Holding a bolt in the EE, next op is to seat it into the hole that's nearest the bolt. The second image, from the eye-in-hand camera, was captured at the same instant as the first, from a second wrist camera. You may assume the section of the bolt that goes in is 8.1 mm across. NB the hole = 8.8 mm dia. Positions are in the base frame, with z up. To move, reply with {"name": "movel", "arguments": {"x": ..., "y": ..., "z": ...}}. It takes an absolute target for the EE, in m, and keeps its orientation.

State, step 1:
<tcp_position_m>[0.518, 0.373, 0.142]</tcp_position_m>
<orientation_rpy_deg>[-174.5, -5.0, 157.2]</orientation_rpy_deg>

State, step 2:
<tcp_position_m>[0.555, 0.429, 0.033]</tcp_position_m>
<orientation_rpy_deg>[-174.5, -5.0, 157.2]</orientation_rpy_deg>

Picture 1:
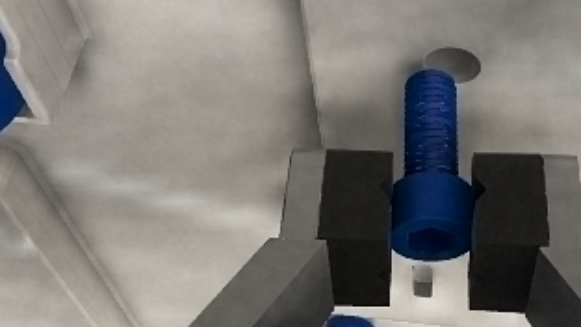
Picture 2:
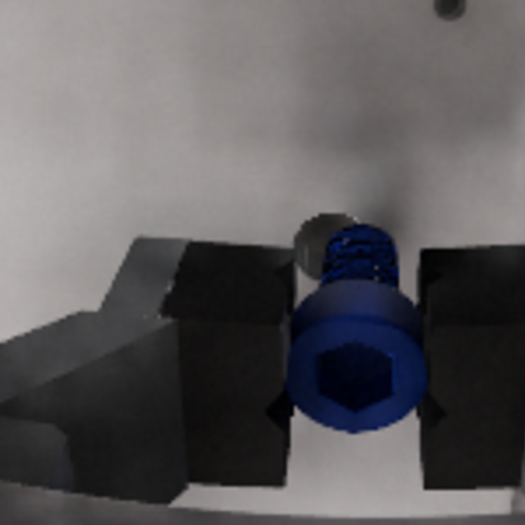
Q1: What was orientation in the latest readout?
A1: [-174.5, -5.0, 157.2]
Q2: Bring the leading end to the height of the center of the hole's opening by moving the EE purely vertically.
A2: {"name": "movel", "arguments": {"x": 0.555, "y": 0.429, "z": 0.029}}
